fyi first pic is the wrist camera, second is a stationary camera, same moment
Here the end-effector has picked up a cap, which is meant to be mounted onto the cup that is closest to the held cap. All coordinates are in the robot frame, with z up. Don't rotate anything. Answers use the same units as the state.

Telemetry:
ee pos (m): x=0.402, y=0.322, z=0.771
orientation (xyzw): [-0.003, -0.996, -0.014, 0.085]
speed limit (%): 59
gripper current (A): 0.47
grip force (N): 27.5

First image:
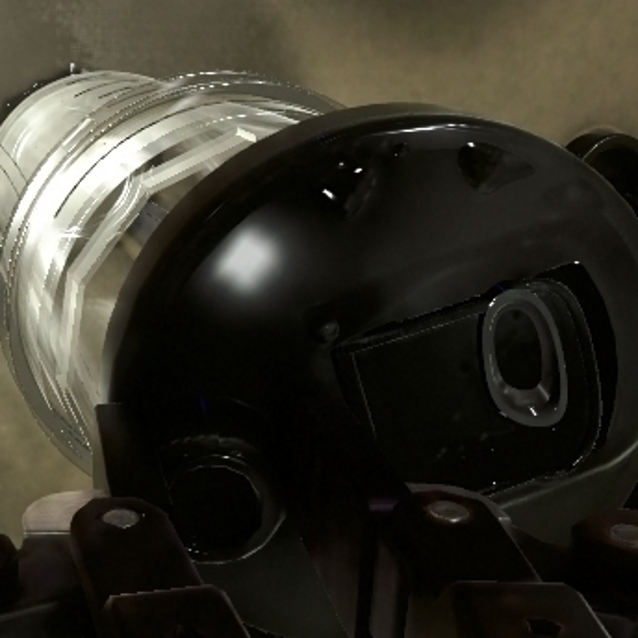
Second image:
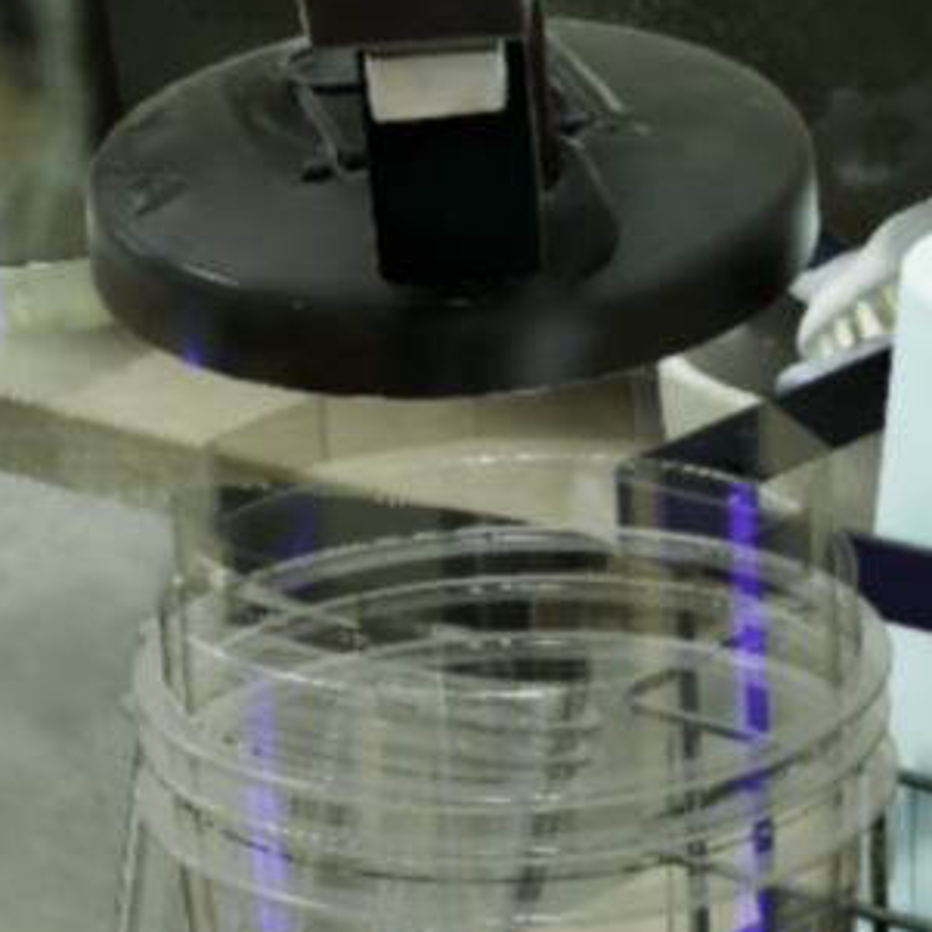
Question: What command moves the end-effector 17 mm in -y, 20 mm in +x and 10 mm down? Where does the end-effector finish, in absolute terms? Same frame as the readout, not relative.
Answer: x=0.422, y=0.305, z=0.761
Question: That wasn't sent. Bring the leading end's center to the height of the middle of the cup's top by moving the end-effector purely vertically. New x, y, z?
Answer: x=0.402, y=0.322, z=0.740
